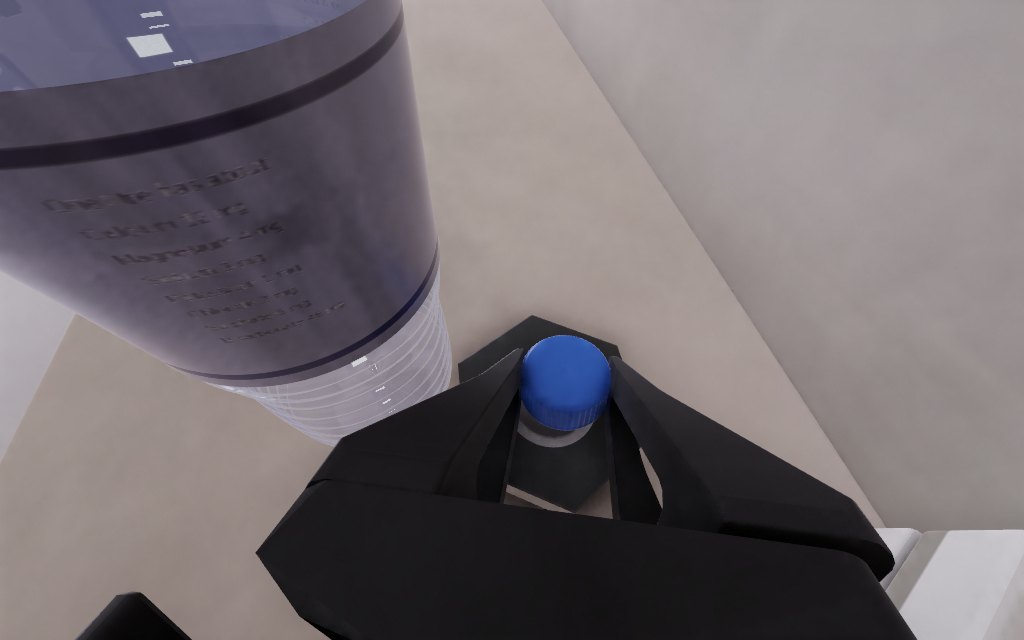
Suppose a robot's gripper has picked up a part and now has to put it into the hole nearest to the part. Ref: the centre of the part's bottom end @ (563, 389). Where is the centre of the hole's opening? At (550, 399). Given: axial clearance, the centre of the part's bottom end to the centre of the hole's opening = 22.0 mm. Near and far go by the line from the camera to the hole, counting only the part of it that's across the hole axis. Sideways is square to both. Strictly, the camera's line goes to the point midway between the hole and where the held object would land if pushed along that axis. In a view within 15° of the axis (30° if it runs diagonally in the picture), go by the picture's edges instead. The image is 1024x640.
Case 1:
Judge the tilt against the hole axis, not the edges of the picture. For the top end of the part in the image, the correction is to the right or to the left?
right
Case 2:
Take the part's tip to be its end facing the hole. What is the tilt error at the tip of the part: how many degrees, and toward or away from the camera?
3° toward the camera
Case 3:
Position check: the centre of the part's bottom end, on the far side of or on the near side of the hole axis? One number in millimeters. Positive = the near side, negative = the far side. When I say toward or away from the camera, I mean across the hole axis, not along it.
3
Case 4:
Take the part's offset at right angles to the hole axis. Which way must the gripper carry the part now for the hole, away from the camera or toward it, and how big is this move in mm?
Away from the camera, 3 mm.
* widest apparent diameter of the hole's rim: 77 px
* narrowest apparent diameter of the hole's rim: 70 px
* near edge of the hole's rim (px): (533, 432)
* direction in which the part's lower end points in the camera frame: [0.05, 0.63, 0.77]
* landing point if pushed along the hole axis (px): (552, 409)
